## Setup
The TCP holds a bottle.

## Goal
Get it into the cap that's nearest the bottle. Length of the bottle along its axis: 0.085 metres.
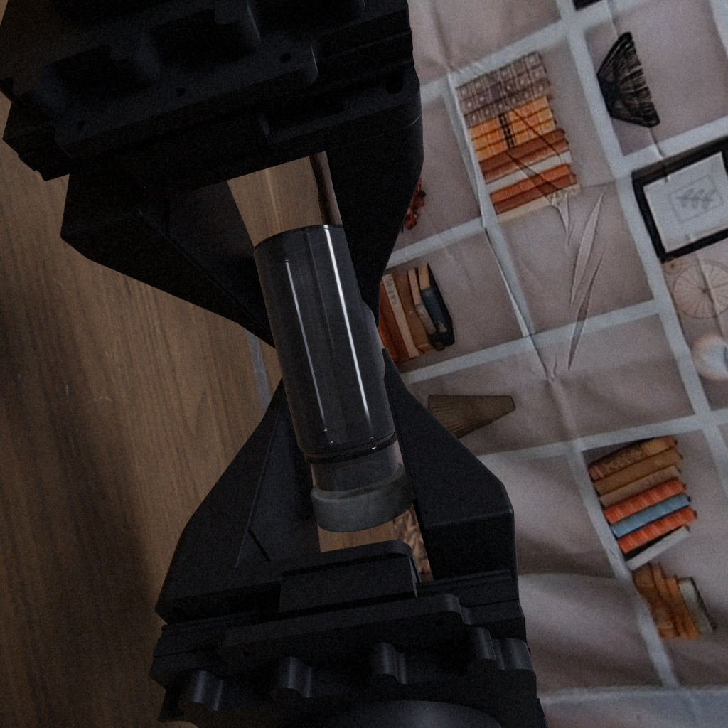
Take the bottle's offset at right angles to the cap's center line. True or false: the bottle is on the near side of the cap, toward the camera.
False

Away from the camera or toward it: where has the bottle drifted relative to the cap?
Away from it

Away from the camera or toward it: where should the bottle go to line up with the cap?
Toward it
